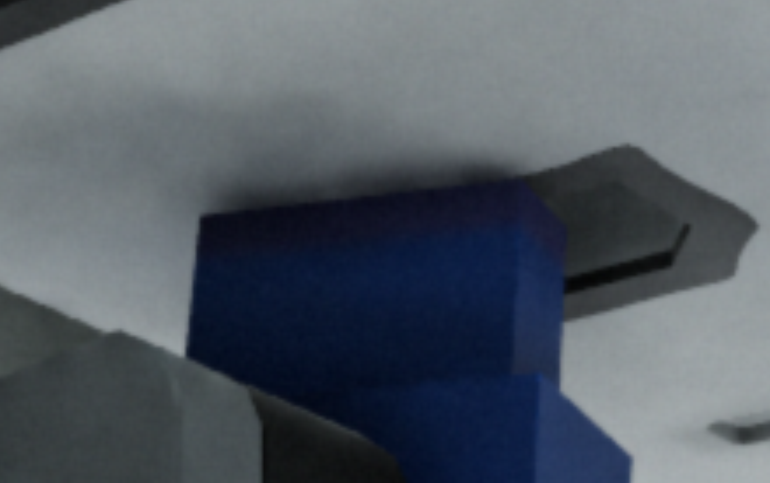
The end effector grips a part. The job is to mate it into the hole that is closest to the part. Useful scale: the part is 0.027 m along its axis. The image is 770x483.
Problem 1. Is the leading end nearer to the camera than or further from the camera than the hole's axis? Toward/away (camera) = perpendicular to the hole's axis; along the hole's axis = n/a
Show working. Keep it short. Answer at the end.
Leading end at (390, 228), hole at (522, 258)
Gap along the axis ≈ 0.6 mm
Pushed straight in, it lands at (391, 217)
Its miss has a component of 35.5 px nearer to the camera
Scale that way ≈ 8.24 px/mm
Offset = 35.5 / 8.24 = 4.3 mm
Answer: nearer

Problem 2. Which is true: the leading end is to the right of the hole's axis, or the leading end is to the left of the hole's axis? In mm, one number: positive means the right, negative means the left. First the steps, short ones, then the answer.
Leading end at (390, 228), hole at (522, 258)
Gap along the axis ≈ 0.6 mm
Pushed straight in, it lands at (391, 217)
Its miss has a component of 132.9 px to the left
Scale that way ≈ 20.27 px/mm
Offset = 132.9 / 20.27 = 6.6 mm
Answer: -6.6

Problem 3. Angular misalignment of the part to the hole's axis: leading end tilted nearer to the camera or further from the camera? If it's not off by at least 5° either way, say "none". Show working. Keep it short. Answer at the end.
Leading end at (390, 228)
10 mm back along its center line: (375, 425)
If it were straight, that would be at (380, 423)
The difference has a component of 2.0 px further from the camera
At about 7.33 px/mm, that's 2.0 / 7.33 = 0.3 mm
Its rear end leans asin(0.3 / 10) = 2° that way, so its leading end points nearer to the camera
Answer: none

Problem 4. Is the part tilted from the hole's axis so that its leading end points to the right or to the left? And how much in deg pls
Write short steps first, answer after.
Leading end at (390, 228)
10 mm back along its center line: (375, 425)
If it were straight, that would be at (380, 423)
The difference has a component of 4.8 px to the left
At about 21.36 px/mm, that's 4.8 / 21.36 = 0.2 mm
Its rear end leans asin(0.2 / 10) = 1° that way, so its leading end points to the right
Answer: right, 1°

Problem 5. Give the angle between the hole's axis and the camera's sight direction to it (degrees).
66°
